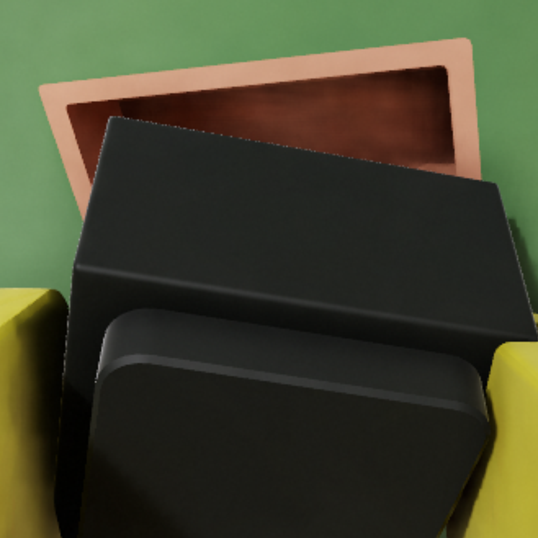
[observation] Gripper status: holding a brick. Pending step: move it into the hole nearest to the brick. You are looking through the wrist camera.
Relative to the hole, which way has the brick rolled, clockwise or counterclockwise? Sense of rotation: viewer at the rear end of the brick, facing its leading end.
clockwise
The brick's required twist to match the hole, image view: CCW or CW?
CCW
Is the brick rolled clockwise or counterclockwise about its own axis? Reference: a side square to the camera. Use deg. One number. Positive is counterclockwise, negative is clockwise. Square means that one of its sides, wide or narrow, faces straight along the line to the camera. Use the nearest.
-10.5
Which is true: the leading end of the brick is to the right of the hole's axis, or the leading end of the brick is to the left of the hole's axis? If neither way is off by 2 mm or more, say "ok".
ok
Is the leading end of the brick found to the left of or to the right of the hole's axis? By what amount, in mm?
right, 0.4 mm
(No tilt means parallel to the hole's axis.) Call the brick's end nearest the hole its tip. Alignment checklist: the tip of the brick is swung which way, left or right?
left
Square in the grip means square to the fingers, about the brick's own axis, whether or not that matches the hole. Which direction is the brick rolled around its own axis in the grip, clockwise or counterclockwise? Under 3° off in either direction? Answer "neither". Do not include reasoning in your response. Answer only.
clockwise
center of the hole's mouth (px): (280, 253)
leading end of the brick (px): (269, 300)
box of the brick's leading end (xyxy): [80, 113, 500, 442]
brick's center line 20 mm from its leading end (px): (266, 470)
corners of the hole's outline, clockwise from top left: (64, 104), (446, 64), (475, 388), (159, 392)
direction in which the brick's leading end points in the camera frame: [0.03, -0.68, 0.73]
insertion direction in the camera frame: [0.22, -0.63, 0.75]
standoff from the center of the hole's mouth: 7.4 mm
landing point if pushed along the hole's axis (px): (285, 254)
